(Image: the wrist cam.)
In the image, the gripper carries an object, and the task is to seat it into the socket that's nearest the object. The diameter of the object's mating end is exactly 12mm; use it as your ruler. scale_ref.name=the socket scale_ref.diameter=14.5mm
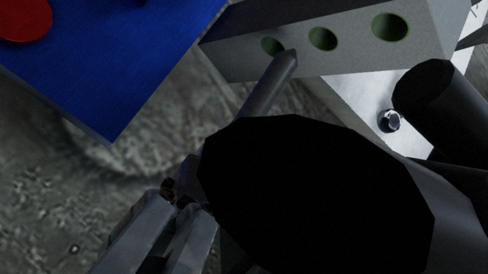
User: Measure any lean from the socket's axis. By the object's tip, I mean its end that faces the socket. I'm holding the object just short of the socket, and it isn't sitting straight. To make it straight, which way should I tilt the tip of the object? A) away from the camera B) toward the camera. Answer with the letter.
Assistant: A
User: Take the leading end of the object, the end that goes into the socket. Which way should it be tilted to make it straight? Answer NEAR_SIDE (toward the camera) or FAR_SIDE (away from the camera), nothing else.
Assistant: FAR_SIDE
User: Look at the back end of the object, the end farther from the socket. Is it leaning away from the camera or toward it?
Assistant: Away
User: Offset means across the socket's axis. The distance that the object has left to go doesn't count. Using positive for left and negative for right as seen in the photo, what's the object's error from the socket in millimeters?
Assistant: +9.4 mm
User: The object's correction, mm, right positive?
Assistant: 9.4 mm
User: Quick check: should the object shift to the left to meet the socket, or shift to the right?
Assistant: It should shift to the right.
